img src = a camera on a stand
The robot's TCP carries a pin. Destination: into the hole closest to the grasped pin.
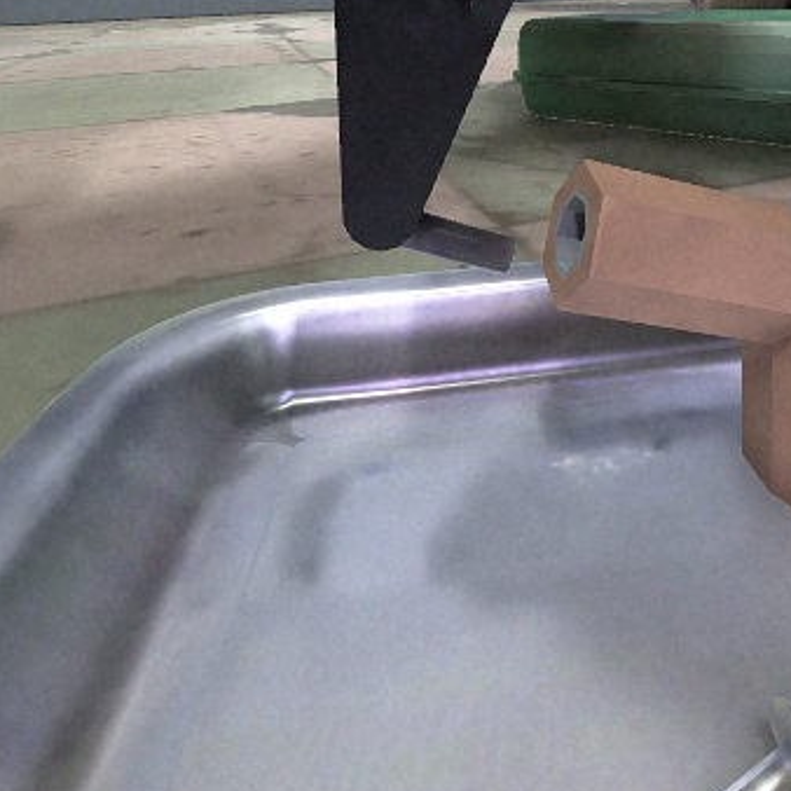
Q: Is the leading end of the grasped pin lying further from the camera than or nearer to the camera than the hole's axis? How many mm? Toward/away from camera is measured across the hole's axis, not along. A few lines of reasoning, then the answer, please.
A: Leading end at [509, 256], hole at [570, 232]
Gap along the axis ≈ 7.1 mm
Pushed straight in, it lands at [559, 265]
Its miss has a component of 4.9 px further from the camera
Scale that way ≈ 2.82 px/mm
Offset = 4.9 / 2.82 = 1.7 mm
=> 1.7 mm further
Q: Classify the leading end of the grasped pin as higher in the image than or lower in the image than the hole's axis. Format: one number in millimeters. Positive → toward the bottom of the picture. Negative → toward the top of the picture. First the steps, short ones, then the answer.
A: Leading end at [509, 256], hole at [570, 232]
Gap along the axis ≈ 7.1 mm
Pushed straight in, it lands at [559, 265]
Its miss has a component of 34.4 px toward the bottom of the picture
Scale that way ≈ 7.73 px/mm
Offset = 34.4 / 7.73 = 4.5 mm
=> 4.5
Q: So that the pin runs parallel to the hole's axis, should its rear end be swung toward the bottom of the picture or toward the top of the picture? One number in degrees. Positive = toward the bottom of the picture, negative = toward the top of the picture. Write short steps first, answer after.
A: Leading end at [509, 256]
10 mm back along its center line: [435, 236]
If it were straight, that would be at [434, 242]
The difference has a component of 6.5 px toward the top of the picture
At about 8.21 px/mm, that's 6.5 / 8.21 = 0.8 mm
Its rear end leans asin(0.8 / 10) = 5° that way, so its leading end points toward the bottom of the picture
=> 5
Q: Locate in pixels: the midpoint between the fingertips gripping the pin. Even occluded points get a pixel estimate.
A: [375, 257]
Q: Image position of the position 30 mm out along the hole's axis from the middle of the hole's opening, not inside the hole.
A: [338, 186]
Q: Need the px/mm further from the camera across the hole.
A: 2.9
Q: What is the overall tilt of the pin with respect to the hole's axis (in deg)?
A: 5
